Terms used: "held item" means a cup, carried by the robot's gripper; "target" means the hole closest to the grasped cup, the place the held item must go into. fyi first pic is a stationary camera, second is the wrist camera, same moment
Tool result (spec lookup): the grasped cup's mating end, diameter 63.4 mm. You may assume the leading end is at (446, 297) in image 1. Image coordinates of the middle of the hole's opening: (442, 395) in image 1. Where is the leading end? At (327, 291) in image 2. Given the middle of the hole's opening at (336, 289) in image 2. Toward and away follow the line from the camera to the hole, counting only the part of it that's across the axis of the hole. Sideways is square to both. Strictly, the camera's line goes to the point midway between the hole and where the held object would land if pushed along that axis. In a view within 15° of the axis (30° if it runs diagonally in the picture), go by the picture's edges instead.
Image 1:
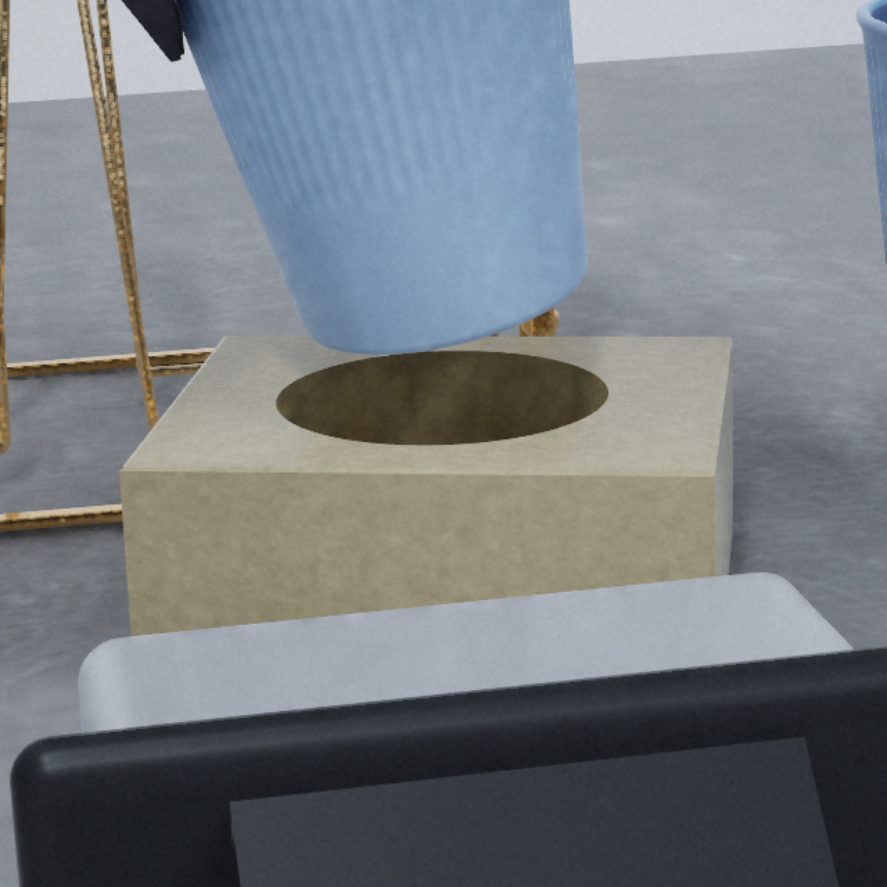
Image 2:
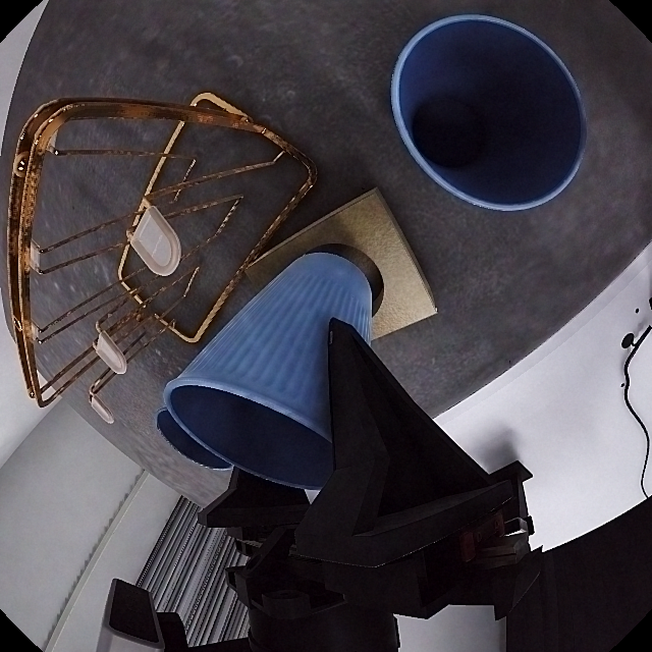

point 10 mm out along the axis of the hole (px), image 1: (440, 345)
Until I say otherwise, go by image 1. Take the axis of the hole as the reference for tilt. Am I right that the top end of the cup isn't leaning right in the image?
Yes
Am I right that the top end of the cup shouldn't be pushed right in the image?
No
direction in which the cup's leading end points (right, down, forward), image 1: [0.21, 0.90, 0.38]
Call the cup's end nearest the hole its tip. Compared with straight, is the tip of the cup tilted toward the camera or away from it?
The tip is tilted 5° away from the camera.
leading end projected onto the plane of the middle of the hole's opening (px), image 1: (449, 386)
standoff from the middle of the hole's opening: 17.9 mm
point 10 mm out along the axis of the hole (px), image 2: (333, 295)
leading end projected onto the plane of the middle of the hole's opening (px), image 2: (332, 281)
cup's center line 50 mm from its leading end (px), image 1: (389, 53)
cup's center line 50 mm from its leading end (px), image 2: (300, 348)
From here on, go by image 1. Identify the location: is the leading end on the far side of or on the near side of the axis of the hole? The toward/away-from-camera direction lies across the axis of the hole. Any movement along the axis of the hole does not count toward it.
far side
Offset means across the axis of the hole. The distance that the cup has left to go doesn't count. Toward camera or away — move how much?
6.4 mm toward the camera.
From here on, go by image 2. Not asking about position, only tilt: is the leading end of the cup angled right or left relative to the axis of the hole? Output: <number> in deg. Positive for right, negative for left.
0
